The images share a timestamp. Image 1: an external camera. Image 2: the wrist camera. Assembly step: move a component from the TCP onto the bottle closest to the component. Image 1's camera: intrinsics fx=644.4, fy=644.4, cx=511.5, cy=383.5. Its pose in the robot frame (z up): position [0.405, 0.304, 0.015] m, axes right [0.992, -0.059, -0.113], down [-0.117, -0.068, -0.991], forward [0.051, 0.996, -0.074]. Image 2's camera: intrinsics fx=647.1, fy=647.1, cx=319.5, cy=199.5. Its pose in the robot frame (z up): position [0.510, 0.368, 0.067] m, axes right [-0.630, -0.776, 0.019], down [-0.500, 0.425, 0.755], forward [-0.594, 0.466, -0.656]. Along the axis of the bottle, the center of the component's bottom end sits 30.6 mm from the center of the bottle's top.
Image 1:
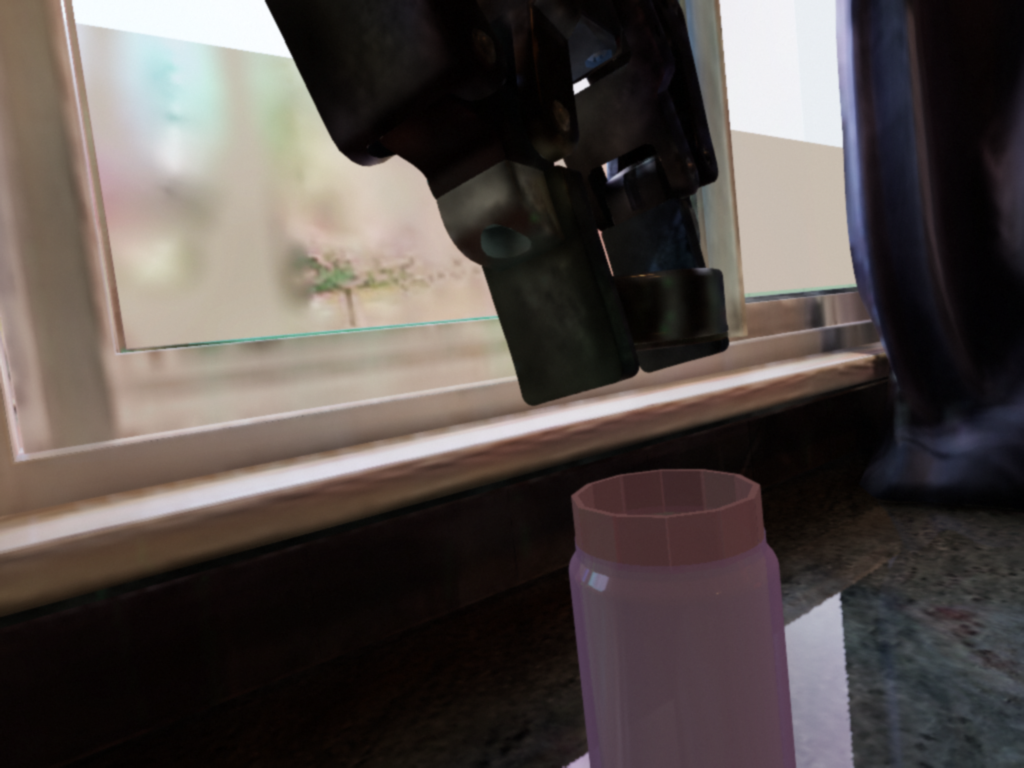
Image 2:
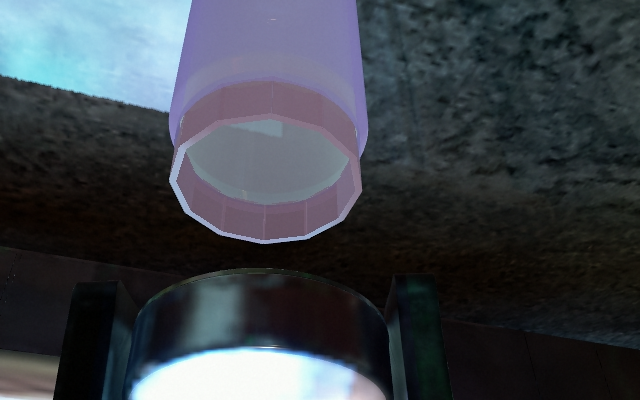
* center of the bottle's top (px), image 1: [662, 490]
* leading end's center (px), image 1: [618, 348]
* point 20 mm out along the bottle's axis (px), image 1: [653, 396]
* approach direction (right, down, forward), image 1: [0.11, 0.99, 0.07]
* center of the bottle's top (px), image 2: [266, 186]
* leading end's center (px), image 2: [262, 338]
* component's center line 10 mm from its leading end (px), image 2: [260, 391]
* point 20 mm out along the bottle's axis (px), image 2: [263, 268]
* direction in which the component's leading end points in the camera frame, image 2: [-0.02, -0.75, 0.66]
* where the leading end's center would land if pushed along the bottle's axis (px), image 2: [268, 208]
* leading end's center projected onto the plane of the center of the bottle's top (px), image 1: [632, 488]

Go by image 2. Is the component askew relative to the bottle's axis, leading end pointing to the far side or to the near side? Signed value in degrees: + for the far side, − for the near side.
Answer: 0

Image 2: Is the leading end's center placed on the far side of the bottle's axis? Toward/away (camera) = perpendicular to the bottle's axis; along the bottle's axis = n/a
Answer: yes

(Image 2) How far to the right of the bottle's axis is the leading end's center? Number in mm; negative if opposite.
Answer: 0.5

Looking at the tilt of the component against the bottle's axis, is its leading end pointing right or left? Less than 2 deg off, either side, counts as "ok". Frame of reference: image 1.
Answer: ok
